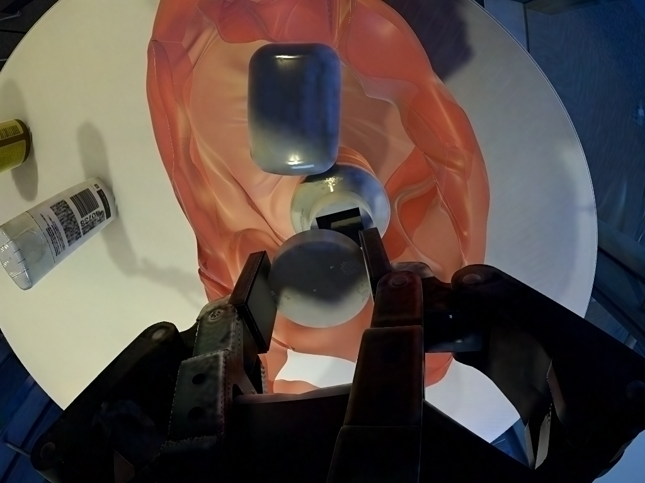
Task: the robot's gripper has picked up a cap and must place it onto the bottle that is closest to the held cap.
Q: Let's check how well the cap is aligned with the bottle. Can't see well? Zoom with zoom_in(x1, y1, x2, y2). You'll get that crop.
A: zoom_in(230, 190, 430, 390)
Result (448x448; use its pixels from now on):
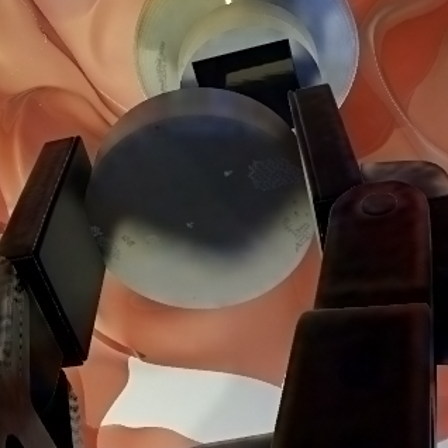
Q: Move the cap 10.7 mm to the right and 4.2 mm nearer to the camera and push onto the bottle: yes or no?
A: Yes. It's already straight, so go ahead.
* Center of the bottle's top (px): (251, 94)
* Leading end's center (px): (201, 187)
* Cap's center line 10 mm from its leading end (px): (200, 218)
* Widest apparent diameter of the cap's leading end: 217 px
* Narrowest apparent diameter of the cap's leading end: 185 px
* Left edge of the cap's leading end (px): (93, 191)
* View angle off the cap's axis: 31°
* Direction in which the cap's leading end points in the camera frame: [0.00, -0.43, 0.90]
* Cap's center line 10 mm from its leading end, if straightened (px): (200, 218)
